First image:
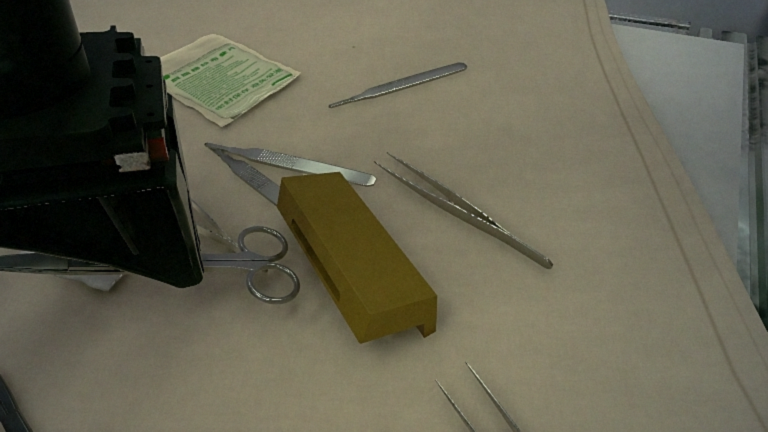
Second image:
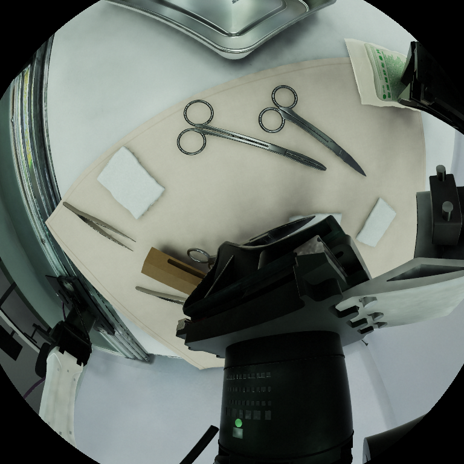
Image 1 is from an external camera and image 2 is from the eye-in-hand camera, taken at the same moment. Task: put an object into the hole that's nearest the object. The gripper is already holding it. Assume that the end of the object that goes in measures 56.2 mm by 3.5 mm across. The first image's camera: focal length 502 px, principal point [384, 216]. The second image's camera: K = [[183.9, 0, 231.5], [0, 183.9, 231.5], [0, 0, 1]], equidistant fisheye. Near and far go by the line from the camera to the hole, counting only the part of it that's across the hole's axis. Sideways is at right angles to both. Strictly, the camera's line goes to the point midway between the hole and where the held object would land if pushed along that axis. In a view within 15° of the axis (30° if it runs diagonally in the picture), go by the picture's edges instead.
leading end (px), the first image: [293, 262]
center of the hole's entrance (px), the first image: [314, 257]
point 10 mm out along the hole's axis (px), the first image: [296, 260]
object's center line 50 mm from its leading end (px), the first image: [193, 262]
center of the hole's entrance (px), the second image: [191, 271]
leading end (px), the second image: [203, 264]
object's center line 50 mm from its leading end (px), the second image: [230, 253]
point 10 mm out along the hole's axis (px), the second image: [194, 268]
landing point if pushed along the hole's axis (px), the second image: [201, 266]
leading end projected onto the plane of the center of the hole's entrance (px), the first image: [303, 260]
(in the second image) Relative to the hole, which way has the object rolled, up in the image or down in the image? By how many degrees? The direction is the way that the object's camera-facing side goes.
0 deg
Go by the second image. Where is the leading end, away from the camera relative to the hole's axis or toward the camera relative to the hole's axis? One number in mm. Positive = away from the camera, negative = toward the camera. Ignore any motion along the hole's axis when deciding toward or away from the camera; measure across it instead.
14
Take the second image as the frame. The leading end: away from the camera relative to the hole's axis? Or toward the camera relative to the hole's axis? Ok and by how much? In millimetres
away, 14 mm
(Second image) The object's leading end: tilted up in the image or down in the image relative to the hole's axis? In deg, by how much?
up, 11 deg
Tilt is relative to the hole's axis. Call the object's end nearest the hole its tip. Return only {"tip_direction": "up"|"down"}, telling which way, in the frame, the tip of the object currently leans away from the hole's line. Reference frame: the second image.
{"tip_direction": "up"}
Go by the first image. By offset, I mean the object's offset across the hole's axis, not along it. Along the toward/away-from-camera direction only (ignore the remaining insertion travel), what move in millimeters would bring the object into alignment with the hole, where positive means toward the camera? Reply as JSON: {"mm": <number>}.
{"mm": 15}
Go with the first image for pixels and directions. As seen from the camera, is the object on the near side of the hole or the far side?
far
